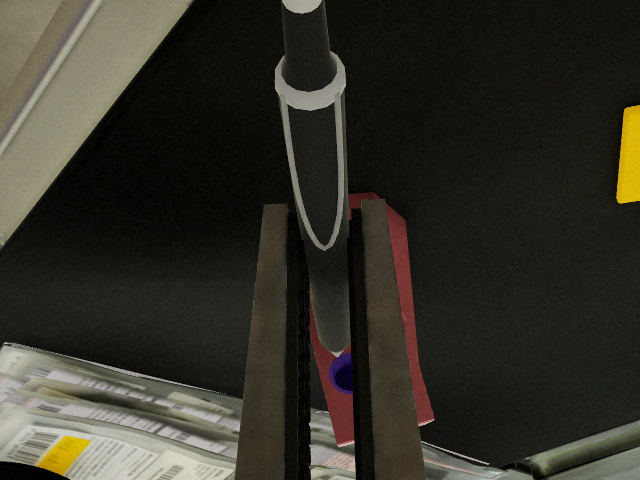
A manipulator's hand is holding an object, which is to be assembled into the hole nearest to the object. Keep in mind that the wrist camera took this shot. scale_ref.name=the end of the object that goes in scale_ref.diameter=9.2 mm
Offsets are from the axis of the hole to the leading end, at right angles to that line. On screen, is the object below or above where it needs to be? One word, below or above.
above

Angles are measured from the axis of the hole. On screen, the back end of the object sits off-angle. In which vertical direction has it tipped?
Up

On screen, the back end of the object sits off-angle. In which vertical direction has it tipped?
Up

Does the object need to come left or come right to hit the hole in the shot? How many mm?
Right, 3.5 mm
